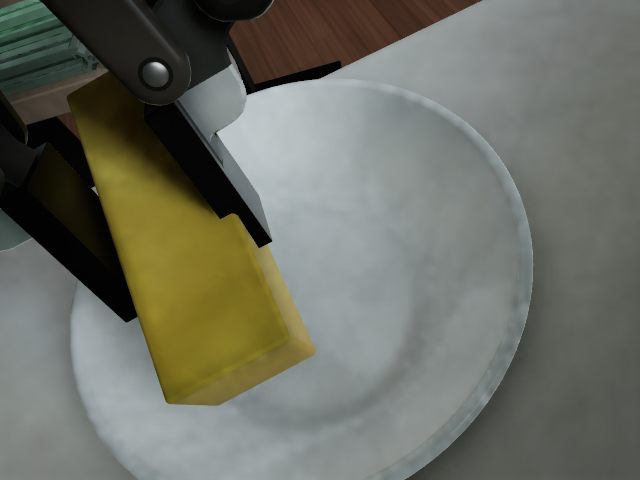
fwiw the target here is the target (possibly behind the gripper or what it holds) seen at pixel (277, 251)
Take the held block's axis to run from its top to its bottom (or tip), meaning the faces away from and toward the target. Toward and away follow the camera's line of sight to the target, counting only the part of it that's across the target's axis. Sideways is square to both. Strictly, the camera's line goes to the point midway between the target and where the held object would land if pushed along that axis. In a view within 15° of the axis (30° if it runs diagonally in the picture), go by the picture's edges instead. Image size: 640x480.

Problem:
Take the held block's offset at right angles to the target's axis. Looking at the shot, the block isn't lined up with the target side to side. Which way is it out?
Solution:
Left

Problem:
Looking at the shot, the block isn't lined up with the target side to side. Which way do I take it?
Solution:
Right

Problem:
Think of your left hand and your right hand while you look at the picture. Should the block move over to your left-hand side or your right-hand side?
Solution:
It should move over to the right-hand side.

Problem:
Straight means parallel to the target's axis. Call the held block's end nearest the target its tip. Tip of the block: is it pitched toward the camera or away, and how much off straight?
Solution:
Away, 14°
